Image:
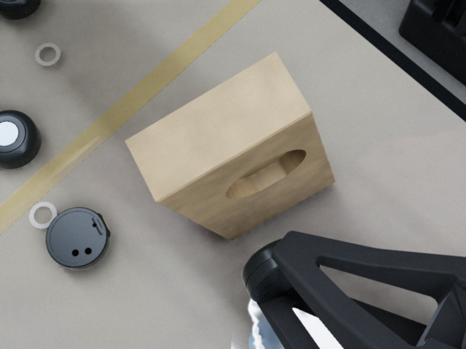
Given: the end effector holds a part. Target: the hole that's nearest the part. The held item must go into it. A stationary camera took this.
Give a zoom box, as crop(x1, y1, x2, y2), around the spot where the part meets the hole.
crop(140, 120, 340, 320)
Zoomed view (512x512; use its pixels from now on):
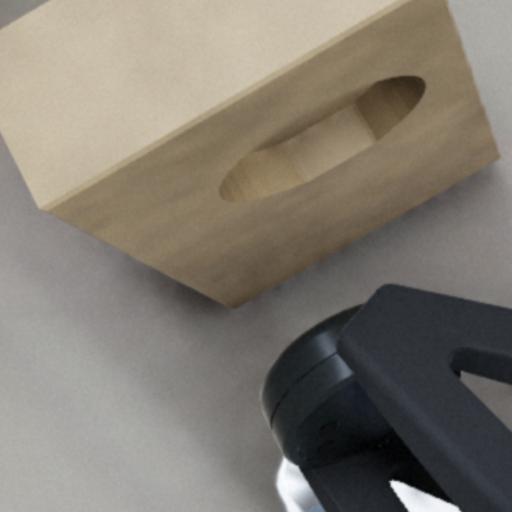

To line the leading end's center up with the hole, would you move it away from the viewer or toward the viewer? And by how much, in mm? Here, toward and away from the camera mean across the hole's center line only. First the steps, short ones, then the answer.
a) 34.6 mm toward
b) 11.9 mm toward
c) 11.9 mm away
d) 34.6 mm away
Leading end at [336, 344], hole at [323, 141]
Gap along the axis ≈ 25.8 mm
Pushed straight in, it lands at [257, 199]
Its miss has a component of 19.8 px away from the viewer
Scale that way ≈ 1.67 px/mm
Offset = 19.8 / 1.67 = 11.9 mm
=> b

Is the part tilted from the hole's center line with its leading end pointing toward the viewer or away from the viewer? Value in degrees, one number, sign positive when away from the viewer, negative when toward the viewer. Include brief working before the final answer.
If it were straight, the part would be seen about 81° from end-on
It's seen about 65° from end-on
Its back end leans 81 - 65 = 16° toward the viewer, so its leading end points away from the viewer
=> 16

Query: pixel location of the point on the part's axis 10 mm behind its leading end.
[367, 398]

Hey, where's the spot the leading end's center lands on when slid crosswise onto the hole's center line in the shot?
[408, 290]

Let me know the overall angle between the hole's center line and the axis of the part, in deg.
16°
